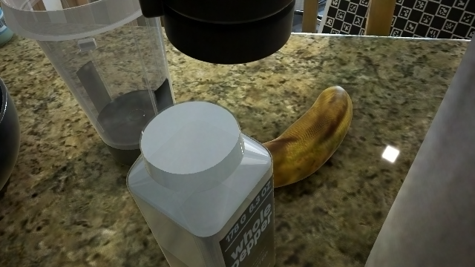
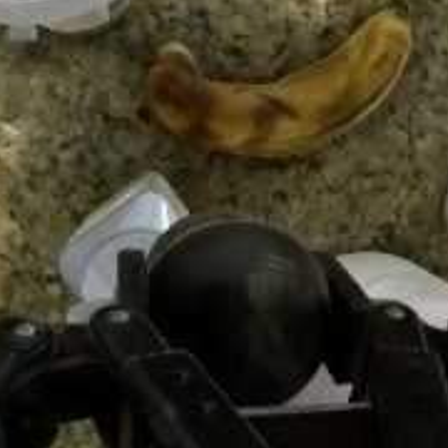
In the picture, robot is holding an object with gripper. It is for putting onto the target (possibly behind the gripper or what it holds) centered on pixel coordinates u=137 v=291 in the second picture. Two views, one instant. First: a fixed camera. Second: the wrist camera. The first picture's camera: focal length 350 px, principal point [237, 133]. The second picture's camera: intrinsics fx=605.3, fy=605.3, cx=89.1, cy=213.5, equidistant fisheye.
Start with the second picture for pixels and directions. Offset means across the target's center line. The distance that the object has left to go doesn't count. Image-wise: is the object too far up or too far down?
Too far up
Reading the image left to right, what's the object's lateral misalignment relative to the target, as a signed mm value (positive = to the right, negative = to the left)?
+25 mm
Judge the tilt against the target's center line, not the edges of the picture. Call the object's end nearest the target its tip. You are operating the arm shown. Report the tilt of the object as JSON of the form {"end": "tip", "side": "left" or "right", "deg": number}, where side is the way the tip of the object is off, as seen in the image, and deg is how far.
{"end": "tip", "side": "left", "deg": 4.0}
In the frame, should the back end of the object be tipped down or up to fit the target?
up
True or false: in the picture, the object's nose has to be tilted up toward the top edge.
False
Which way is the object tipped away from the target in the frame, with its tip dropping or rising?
rising
